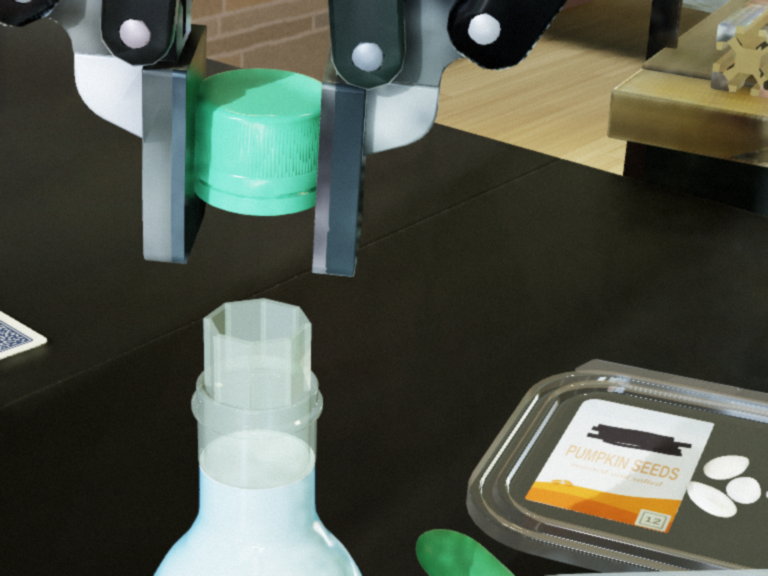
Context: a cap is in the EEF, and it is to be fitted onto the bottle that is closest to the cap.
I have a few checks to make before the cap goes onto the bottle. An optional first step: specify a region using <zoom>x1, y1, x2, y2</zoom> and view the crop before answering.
<zoom>120, 100, 520, 500</zoom>
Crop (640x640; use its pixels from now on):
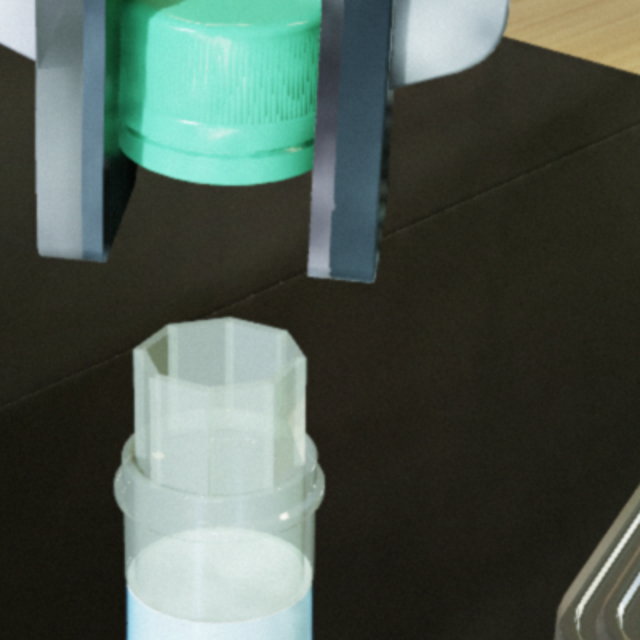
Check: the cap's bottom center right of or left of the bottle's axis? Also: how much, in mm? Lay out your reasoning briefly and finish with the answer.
Bottom at x=226, y=137, bottle at x=219, y=353
Gap along the axis ≈ 29.4 mm
Pushed straight on, it lands at x=226, y=368
Its miss has a component of 6.4 px right
Scale that way ≈ 8.37 px/mm
Offset = 6.4 / 8.37 = 0.8 mm
So: right, 0.8 mm
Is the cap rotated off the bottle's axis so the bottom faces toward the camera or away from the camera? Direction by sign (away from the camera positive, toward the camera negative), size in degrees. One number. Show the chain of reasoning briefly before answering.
If it were straight, the cap would be seen about 69° from end-on
It's seen about 65° from end-on
Its top leans 69 - 65 = 4° toward the camera, so its bottom points away from the camera
So: 4
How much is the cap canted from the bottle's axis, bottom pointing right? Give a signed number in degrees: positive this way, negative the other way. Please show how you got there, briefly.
Bottom at x=226, y=137
10 mm back along its center line: x=228, y=56
If it were straight, that would be at x=226, y=54
The difference has a component of 2.4 px right
At about 8.95 px/mm, that's 2.4 / 8.95 = 0.3 mm
Its top leans asin(0.3 / 10) = 2° that way, so its bottom points left
So: -2
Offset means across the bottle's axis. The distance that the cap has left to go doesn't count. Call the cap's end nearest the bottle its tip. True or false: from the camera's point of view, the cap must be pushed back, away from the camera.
True
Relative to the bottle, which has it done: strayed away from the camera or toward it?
toward
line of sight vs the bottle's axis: 64°
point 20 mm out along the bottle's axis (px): x=219, y=200
